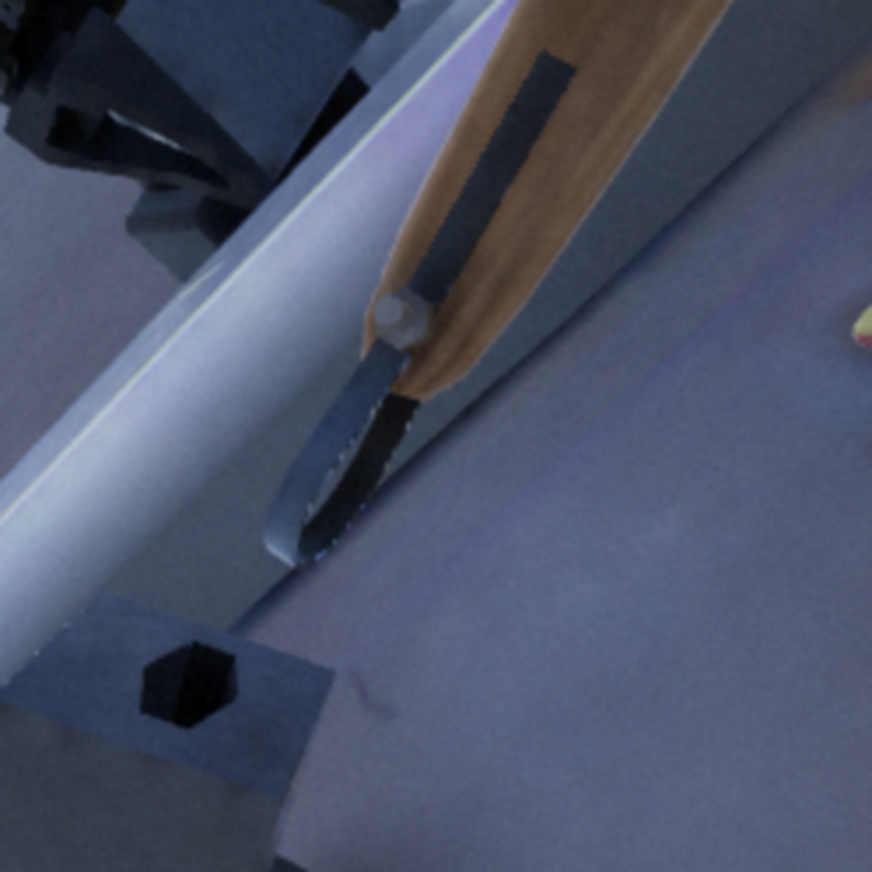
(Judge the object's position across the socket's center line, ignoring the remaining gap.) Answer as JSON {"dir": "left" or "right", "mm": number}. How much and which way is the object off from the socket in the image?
{"dir": "right", "mm": 7}
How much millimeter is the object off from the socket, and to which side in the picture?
7 mm to the right
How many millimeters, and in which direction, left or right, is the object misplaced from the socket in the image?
7 mm, right
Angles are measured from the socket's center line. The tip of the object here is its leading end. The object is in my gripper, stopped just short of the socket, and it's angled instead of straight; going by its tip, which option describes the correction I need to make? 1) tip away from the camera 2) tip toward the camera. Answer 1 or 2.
1
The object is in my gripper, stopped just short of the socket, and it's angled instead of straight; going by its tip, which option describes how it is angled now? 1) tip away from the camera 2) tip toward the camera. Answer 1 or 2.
2
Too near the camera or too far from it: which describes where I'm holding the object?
Too near the camera.
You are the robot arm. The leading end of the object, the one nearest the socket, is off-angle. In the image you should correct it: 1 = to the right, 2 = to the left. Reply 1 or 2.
1
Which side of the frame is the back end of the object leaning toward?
Right
